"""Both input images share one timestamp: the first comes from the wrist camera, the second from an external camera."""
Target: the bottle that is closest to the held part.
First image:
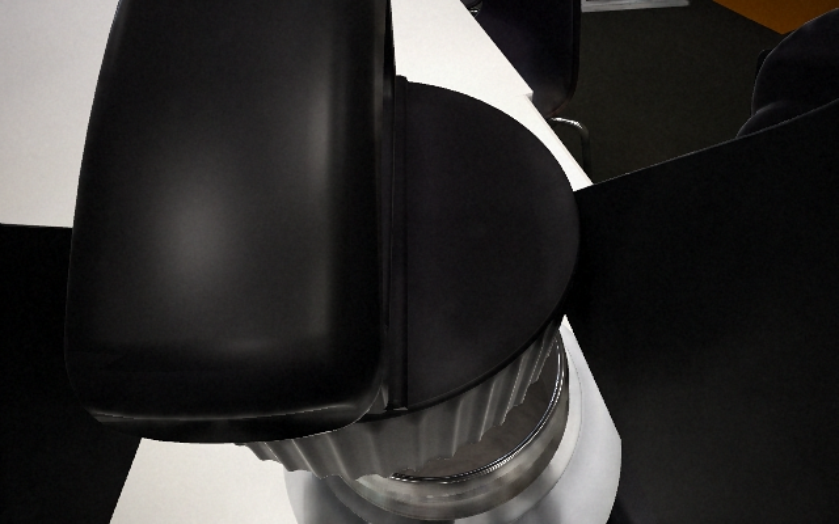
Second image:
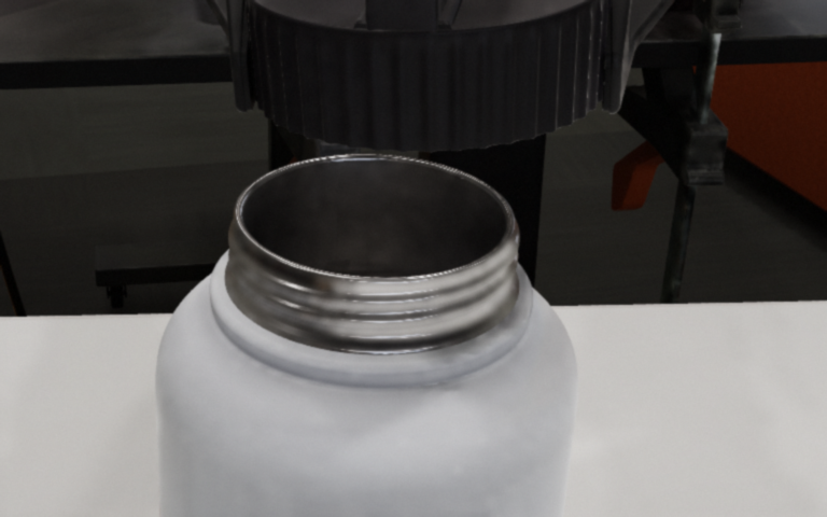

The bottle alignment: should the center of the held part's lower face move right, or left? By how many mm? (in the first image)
right, 9.7 mm

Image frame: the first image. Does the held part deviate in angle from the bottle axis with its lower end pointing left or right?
left

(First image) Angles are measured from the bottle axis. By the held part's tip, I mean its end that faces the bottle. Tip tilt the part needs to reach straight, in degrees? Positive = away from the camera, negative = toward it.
-3°

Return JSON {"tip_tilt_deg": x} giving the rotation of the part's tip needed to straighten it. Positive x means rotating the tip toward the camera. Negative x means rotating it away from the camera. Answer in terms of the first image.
{"tip_tilt_deg": 3}
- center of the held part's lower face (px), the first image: (367, 291)
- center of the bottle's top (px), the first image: (433, 353)
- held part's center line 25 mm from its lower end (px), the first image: (350, 193)
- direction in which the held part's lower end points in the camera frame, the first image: [0.03, 0.62, 0.78]
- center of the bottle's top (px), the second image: (375, 210)
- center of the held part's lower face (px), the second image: (430, 89)
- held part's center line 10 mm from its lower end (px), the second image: (428, 39)
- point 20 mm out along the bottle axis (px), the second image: (379, 120)
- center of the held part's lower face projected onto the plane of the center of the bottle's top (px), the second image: (423, 211)
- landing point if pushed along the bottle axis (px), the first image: (390, 364)

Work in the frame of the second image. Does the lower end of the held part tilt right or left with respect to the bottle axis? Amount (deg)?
right, 5 degrees

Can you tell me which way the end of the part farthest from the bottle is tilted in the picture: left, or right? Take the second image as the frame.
Left
